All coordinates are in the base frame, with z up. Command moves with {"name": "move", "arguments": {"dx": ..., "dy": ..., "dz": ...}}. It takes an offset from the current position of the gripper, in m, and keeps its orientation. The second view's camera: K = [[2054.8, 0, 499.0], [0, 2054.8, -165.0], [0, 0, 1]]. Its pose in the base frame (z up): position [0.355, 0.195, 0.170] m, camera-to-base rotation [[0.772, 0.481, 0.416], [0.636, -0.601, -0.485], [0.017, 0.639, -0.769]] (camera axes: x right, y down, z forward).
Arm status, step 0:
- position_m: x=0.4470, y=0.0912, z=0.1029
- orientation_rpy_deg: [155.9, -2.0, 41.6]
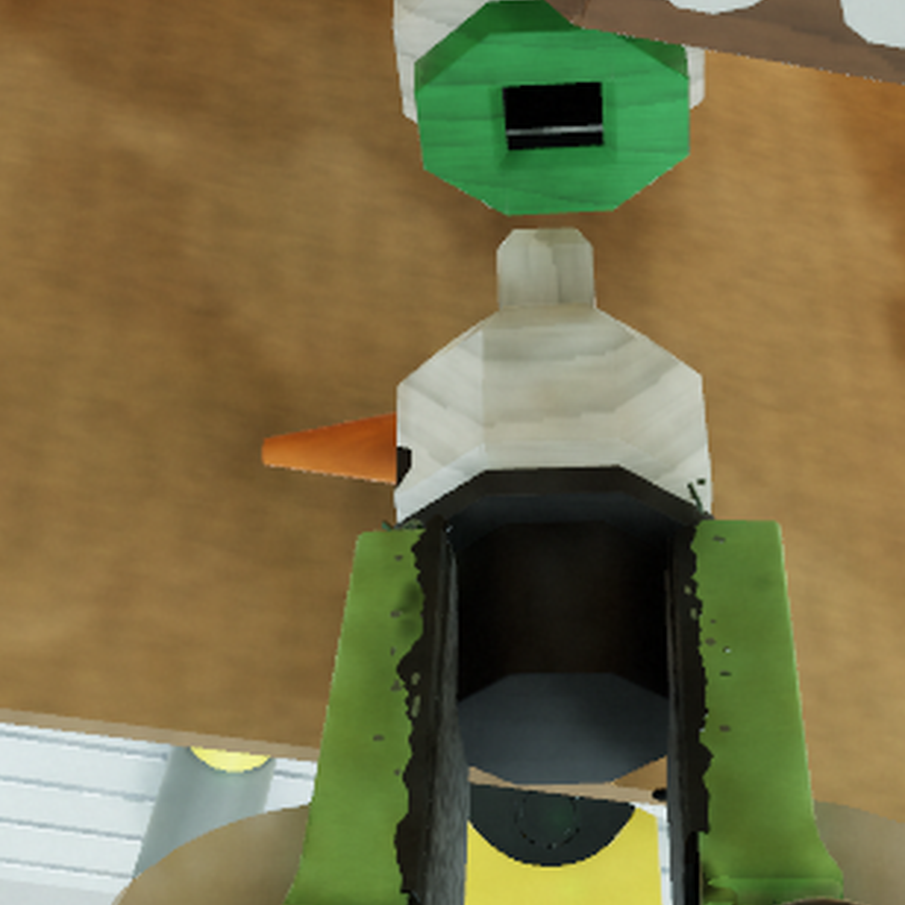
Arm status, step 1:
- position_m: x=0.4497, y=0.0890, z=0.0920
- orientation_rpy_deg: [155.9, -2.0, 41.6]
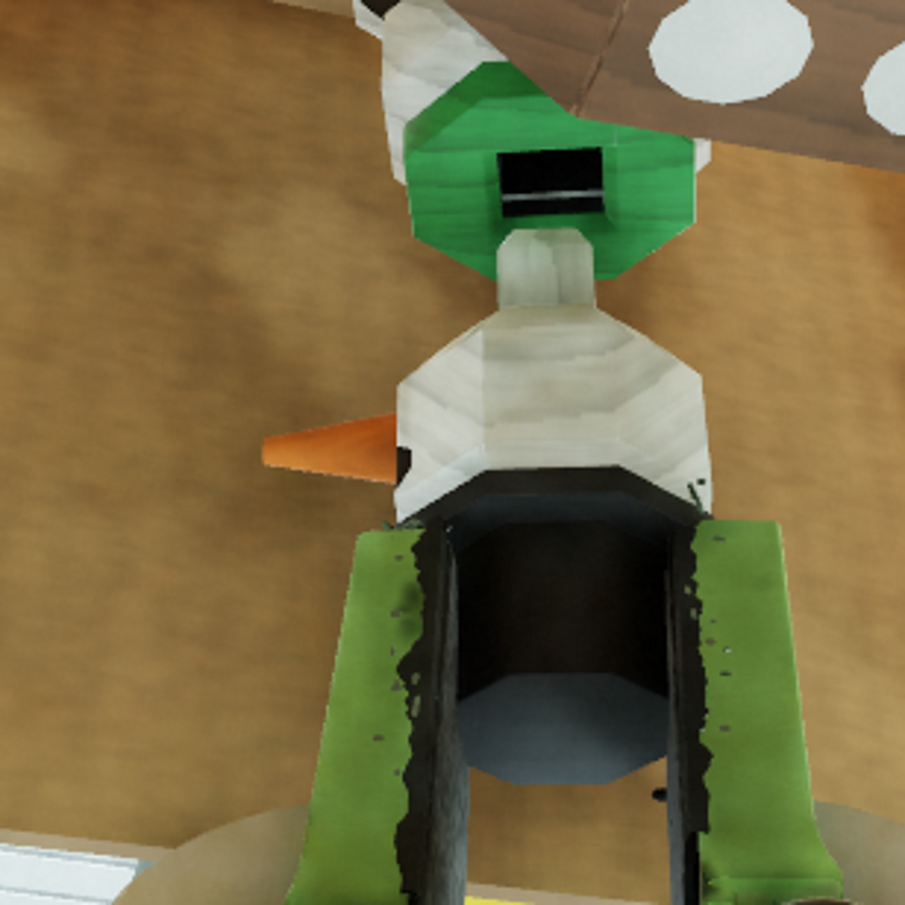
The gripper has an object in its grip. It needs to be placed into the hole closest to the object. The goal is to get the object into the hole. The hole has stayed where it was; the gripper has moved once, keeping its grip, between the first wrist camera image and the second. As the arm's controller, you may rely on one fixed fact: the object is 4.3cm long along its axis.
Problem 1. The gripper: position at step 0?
x=0.4470, y=0.0912, z=0.1029

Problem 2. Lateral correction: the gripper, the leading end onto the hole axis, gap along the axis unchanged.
{"name": "move", "arguments": {"dx": -0.0020, "dy": 0.0034, "dz": 0.0000}}
